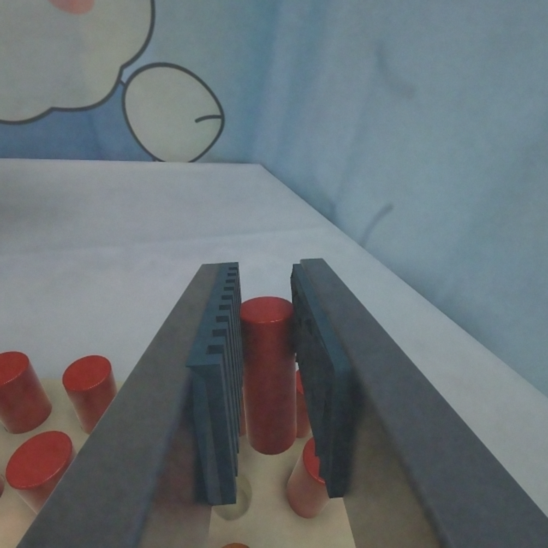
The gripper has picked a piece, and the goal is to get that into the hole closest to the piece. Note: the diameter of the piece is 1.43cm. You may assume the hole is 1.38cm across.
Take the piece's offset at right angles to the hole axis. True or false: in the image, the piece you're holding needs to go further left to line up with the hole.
True
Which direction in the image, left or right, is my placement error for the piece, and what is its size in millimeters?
Right, 7.5 mm
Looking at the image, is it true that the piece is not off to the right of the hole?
No
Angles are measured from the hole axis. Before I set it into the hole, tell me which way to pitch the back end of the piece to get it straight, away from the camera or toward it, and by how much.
Toward the camera by 14°
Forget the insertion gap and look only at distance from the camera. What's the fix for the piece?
Move it toward the camera.
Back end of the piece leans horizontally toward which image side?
Left
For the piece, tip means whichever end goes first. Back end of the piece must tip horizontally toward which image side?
Right
